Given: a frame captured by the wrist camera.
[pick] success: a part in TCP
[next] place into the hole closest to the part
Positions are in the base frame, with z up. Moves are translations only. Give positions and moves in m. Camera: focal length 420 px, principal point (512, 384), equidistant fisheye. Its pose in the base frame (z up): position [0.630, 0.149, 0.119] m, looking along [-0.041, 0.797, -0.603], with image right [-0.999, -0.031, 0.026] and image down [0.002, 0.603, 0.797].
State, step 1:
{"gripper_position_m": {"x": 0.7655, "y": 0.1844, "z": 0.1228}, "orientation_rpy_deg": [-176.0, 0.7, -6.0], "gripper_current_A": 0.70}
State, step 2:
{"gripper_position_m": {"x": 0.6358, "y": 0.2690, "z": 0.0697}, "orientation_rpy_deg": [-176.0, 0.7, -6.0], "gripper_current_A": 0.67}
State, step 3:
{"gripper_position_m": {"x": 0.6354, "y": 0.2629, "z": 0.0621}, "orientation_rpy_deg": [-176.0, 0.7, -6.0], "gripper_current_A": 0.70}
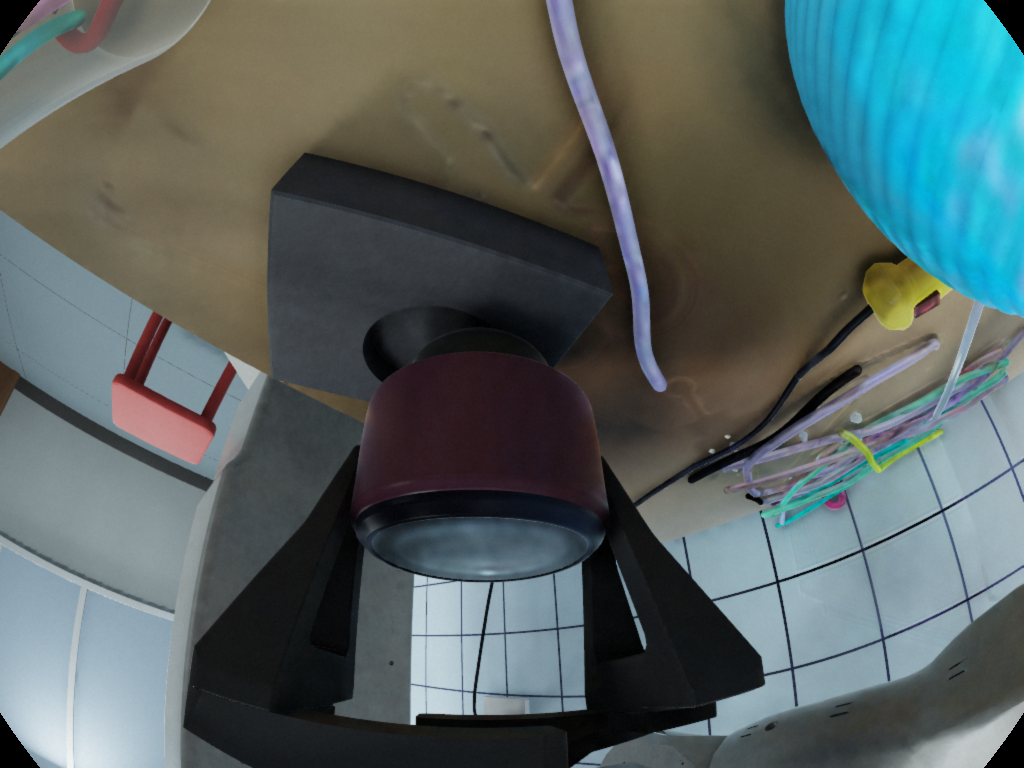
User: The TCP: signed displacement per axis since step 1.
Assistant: {"x": -0.1301, "y": 0.0785, "z": -0.0607}
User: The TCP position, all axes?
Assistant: {"x": 0.6354, "y": 0.2629, "z": 0.0621}
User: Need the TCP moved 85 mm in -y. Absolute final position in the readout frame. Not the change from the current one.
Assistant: {"x": 0.6354, "y": 0.1779, "z": 0.0621}
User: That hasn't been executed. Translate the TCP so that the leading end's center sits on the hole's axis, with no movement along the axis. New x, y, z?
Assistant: {"x": 0.6508, "y": 0.2570, "z": 0.0621}
